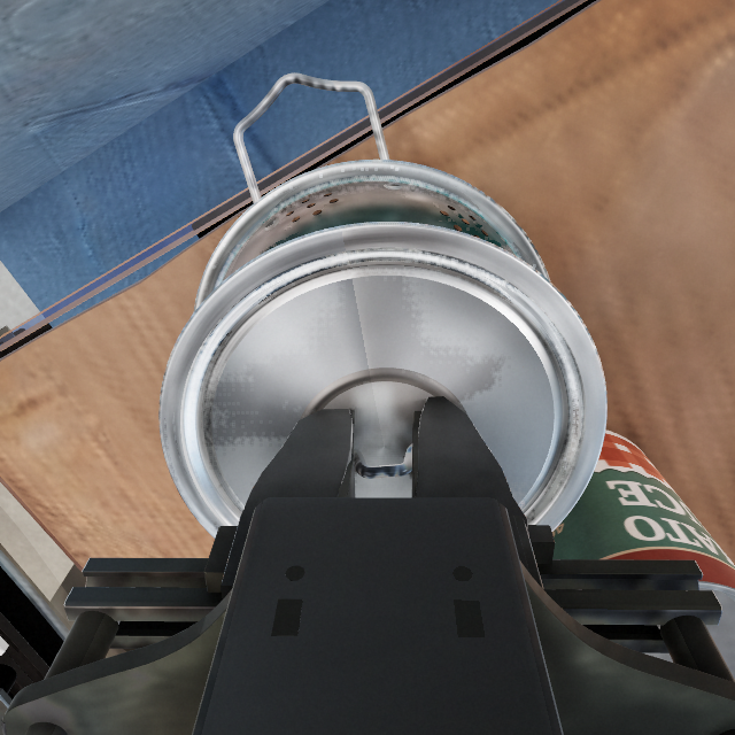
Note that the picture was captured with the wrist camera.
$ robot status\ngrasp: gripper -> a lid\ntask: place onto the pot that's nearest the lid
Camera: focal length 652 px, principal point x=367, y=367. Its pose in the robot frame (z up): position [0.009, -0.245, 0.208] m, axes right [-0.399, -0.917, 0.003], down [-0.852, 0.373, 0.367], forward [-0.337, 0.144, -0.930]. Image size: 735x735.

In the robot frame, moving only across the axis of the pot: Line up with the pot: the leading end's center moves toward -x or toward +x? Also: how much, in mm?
+x, 7.7 mm

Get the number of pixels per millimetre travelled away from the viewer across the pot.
3.4

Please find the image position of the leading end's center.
x=383, y=435

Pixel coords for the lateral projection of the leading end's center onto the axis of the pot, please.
x=377, y=404

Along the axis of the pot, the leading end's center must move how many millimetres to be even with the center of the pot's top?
34.5 mm

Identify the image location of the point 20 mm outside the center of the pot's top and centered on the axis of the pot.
x=376, y=379

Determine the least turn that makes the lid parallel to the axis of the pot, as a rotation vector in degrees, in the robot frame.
[2, 6, 0]

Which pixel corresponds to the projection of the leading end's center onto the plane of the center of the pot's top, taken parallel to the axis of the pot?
x=380, y=377

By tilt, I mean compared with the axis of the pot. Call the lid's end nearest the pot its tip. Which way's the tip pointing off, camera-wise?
Toward the camera.

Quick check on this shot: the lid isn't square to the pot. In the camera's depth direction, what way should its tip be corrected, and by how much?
Away from the camera, 7°

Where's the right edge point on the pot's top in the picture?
x=560, y=342

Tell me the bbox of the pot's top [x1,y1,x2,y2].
[192, 159, 559, 508]

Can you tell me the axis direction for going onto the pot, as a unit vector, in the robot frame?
[0.00, 0.00, -1.00]

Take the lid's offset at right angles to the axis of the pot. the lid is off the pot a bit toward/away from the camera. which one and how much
away, 7.9 mm

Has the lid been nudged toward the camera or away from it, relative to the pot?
Away from it

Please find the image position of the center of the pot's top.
x=375, y=351
